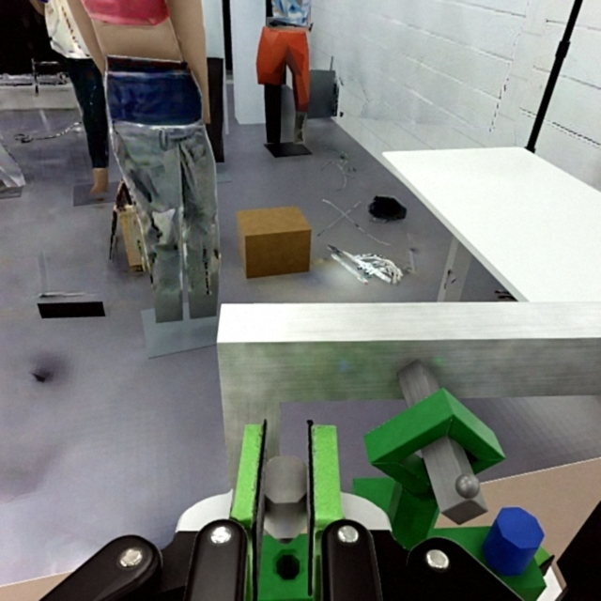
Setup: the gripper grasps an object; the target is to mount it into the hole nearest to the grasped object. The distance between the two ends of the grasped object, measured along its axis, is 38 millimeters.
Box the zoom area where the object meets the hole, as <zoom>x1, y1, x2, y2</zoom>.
<zoom>210, 471, 340, 601</zoom>
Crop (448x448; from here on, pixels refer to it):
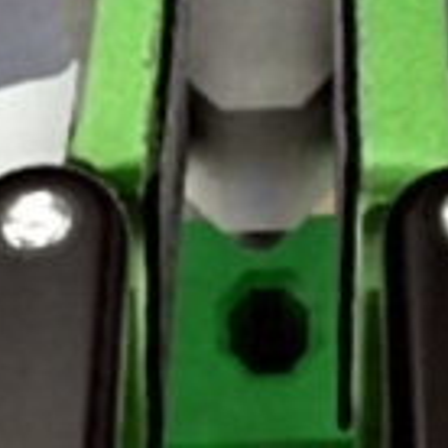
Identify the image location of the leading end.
[256, 236]
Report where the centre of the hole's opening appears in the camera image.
[270, 323]
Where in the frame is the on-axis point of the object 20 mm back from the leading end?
[257, 132]
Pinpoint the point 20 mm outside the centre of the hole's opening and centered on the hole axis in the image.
[274, 228]
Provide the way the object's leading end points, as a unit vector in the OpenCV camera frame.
[-0.02, 0.79, 0.61]
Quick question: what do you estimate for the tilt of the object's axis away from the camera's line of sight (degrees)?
26°
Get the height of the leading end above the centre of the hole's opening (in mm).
21 mm
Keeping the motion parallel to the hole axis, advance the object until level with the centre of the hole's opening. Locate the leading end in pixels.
[253, 338]
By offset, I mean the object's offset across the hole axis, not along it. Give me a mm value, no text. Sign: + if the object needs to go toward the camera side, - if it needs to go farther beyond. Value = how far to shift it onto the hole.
-2
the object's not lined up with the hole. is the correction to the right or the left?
to the right
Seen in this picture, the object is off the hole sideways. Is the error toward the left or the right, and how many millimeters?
Toward the left, 2 mm
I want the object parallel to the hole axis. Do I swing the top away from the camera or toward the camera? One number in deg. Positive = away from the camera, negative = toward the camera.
2
